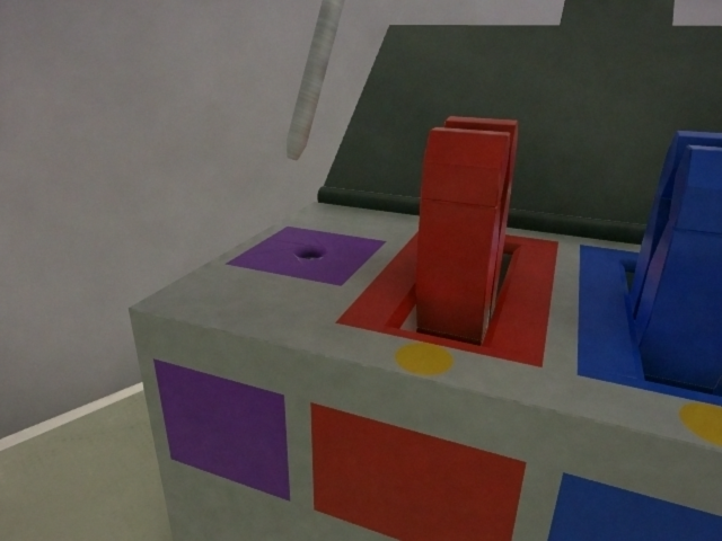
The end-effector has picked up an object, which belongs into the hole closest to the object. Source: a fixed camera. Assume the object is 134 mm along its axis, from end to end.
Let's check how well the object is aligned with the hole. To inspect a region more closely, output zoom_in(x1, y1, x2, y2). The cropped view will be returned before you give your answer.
zoom_in(130, 0, 490, 360)
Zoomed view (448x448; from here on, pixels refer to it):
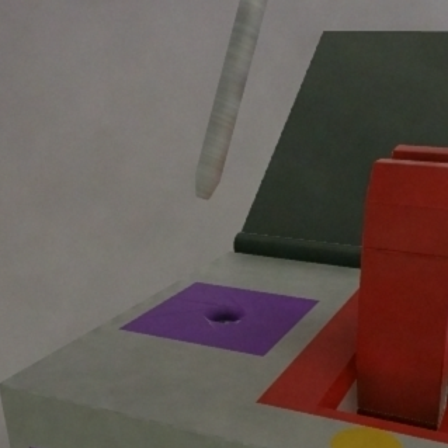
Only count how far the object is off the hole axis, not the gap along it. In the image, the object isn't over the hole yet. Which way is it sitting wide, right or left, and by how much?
Left, 4 mm
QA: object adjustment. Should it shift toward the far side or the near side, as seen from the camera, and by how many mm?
Far side, 9 mm
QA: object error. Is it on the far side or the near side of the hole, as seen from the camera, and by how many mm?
Near side, 9 mm
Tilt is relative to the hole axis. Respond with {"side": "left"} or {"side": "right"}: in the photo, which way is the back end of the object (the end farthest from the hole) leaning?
{"side": "right"}
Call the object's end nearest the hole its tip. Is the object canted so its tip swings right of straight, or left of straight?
Left
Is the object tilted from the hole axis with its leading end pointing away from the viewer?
No
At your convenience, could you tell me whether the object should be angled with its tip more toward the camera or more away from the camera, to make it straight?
Away
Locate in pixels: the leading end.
x=202, y=198
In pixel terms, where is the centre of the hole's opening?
x=225, y=314
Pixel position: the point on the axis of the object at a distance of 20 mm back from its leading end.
x=229, y=95
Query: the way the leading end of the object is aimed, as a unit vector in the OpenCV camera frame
[-0.28, 0.94, 0.18]
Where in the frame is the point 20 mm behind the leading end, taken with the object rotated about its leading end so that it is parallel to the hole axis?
x=197, y=89
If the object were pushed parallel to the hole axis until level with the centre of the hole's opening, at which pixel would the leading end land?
x=207, y=330
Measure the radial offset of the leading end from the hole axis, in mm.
10
